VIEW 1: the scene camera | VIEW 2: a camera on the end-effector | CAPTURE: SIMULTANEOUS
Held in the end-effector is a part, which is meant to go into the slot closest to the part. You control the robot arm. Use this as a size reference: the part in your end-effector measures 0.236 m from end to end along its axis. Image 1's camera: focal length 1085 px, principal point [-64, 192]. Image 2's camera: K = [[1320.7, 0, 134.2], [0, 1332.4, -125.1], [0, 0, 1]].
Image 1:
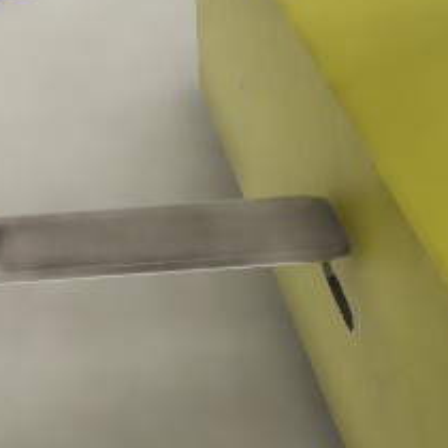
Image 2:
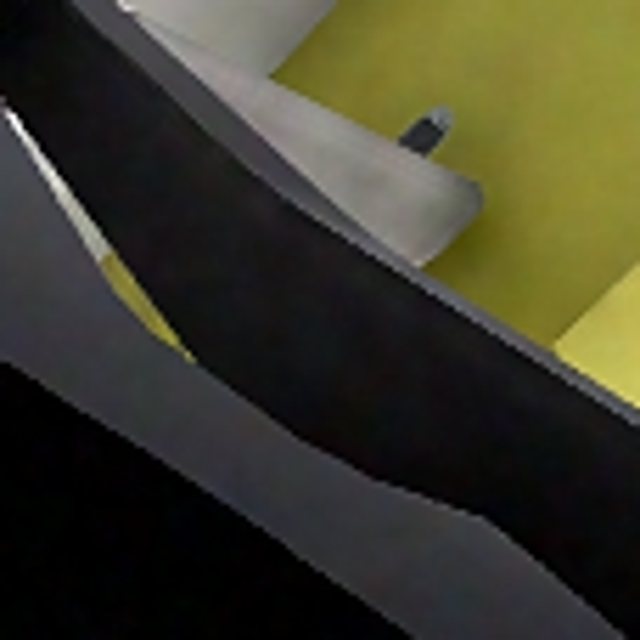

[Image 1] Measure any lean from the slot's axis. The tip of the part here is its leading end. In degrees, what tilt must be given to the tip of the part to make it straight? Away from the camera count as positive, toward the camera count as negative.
-4°
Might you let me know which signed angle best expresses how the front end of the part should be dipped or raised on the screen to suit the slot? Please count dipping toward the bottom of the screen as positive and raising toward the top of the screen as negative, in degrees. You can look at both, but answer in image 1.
-4°
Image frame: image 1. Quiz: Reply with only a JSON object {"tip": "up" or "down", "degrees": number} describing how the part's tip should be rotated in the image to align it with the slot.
{"tip": "up", "degrees": 4}
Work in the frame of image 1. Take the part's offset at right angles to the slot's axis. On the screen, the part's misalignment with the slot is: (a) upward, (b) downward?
(a) upward
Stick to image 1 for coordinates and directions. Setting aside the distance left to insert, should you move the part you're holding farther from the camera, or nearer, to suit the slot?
Farther
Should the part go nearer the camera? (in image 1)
No
